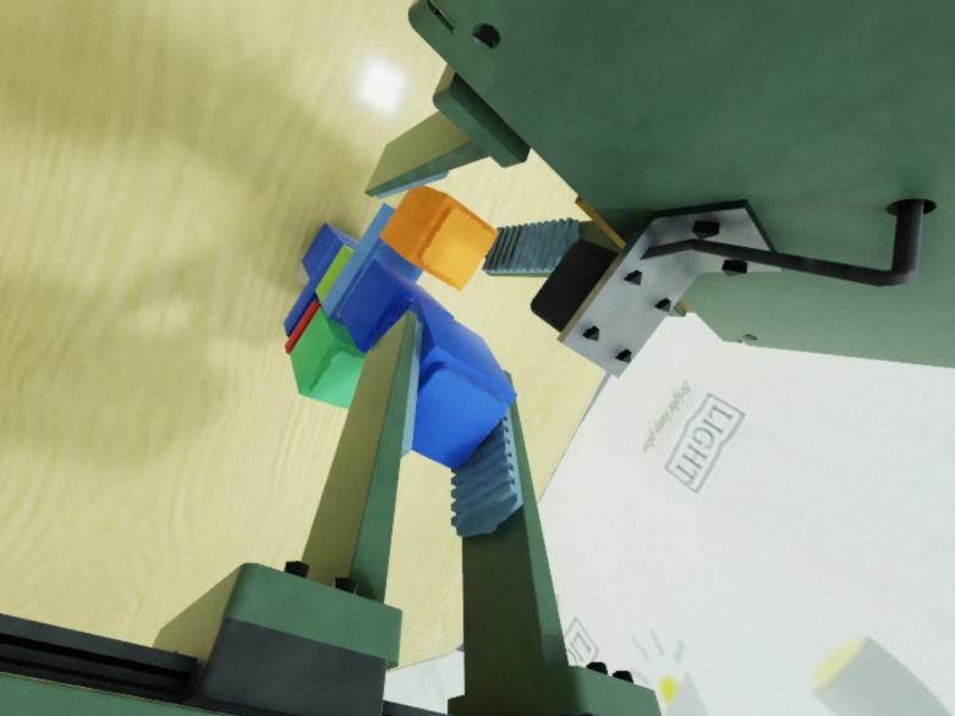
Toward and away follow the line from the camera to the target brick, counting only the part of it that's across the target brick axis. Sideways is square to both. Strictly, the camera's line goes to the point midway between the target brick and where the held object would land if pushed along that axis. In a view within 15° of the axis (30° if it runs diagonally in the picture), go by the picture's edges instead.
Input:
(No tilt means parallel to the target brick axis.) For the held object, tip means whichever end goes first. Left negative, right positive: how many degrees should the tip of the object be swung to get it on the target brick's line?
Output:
-11°
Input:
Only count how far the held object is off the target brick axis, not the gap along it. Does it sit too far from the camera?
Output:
No.
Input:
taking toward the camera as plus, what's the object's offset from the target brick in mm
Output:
+4 mm
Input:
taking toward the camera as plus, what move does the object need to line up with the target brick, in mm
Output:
-4 mm
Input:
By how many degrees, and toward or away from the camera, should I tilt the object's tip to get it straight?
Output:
10 degrees, toward the camera.
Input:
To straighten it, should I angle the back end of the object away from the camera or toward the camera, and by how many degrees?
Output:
Away from the camera, 10 degrees
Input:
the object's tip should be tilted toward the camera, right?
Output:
yes
